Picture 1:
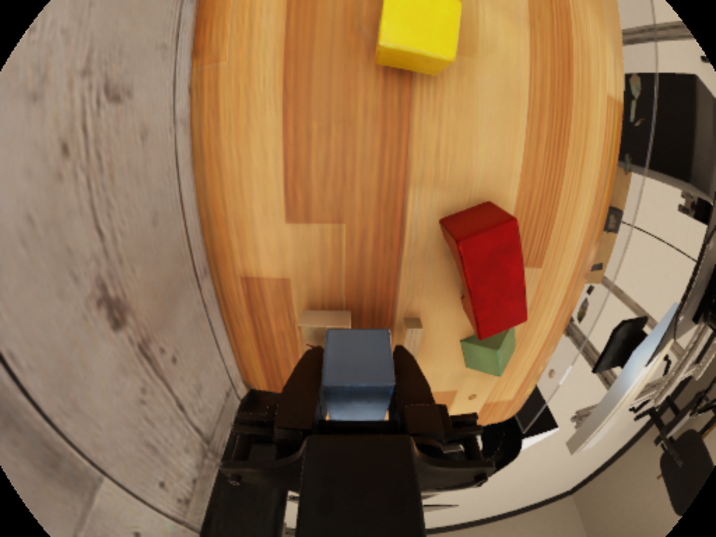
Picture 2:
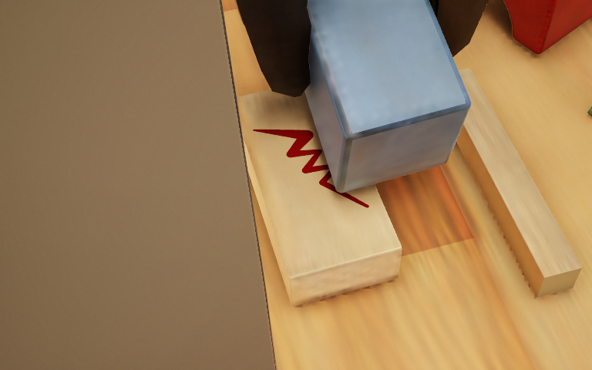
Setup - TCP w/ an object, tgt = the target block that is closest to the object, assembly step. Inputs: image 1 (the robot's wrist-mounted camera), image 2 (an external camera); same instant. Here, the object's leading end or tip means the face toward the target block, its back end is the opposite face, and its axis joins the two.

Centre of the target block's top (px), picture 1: (327, 364)
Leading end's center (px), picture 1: (357, 360)
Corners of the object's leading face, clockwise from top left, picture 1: (324, 326), (390, 327), (380, 383), (332, 383)
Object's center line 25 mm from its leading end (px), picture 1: (357, 403)
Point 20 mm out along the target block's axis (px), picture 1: (324, 390)
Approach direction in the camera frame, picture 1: [0.00, -0.46, 0.89]
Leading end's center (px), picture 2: (356, 78)
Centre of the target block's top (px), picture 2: (310, 166)
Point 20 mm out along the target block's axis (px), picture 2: (308, 116)
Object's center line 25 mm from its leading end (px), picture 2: (368, 25)
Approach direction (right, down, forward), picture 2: [0.04, 0.58, 0.81]
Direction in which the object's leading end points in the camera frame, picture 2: [-0.04, 0.37, 0.93]
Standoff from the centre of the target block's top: 10.9 mm
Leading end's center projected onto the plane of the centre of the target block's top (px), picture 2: (356, 106)
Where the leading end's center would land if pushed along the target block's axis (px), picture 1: (357, 346)
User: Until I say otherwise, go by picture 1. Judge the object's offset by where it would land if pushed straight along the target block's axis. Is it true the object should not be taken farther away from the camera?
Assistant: No
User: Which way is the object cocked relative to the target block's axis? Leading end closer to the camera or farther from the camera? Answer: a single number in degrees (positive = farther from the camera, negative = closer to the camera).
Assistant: -14
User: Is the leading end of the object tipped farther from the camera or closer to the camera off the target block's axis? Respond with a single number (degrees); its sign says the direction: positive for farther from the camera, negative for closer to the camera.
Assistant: -14
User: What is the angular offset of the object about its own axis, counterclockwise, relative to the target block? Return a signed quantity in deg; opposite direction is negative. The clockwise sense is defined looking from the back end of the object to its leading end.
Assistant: 0
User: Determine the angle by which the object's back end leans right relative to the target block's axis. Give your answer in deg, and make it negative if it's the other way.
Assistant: 1
